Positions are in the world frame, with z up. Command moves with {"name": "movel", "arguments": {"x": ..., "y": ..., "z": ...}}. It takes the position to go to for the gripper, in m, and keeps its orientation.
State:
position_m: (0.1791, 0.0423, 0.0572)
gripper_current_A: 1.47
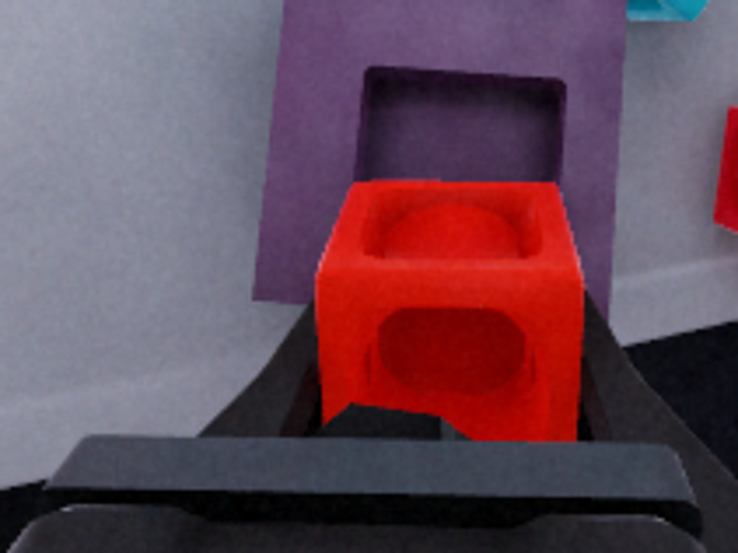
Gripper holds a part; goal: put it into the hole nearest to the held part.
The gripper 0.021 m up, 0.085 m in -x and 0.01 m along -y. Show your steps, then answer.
Now at (0.1791, 0.0423, 0.0572)
Move by (-0.0850, -0.0100, 0.0210)
x: 0.1791 - 0.0850 = 0.0941
y: 0.0423 - 0.0100 = 0.0323
z: 0.0572 + 0.0210 = 0.0782
So: {"name": "movel", "arguments": {"x": 0.0941, "y": 0.0323, "z": 0.0782}}
